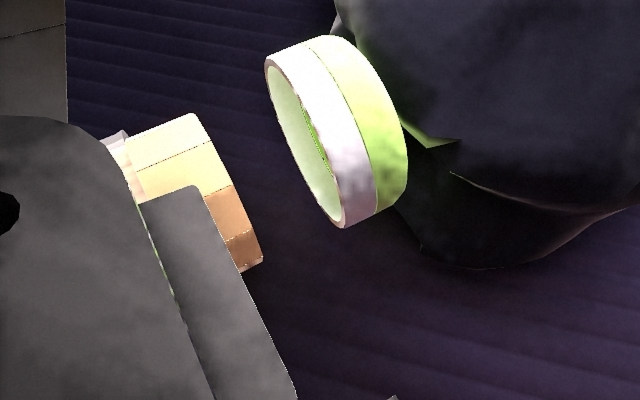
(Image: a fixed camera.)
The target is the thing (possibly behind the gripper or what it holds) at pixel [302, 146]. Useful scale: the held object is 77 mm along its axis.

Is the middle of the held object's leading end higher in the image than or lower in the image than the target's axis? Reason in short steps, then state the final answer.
Leading end at (227, 188), target at (302, 146)
Gap along the axis ≈ 20.9 mm
Pushed straight in, it lands at (305, 153)
Its miss has a component of 7.2 px toward the bottom of the picture
Scale that way ≈ 4.08 px/mm
Offset = 7.2 / 4.08 = 1.8 mm
Answer: Lower

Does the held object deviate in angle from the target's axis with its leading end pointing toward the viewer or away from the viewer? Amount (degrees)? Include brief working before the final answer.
If it were straight, the held object would be seen about 91° from end-on
It's seen about 86° from end-on
Its rear end leans 91 - 86 = 5° toward the viewer, so its leading end points away from the viewer
Answer: 5 degrees away
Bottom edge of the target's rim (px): (336, 221)
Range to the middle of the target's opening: 11.1 cm
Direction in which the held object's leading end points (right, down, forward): [0.87, -0.42, 0.24]
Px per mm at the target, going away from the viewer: 0.7
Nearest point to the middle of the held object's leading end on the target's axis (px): (224, 181)
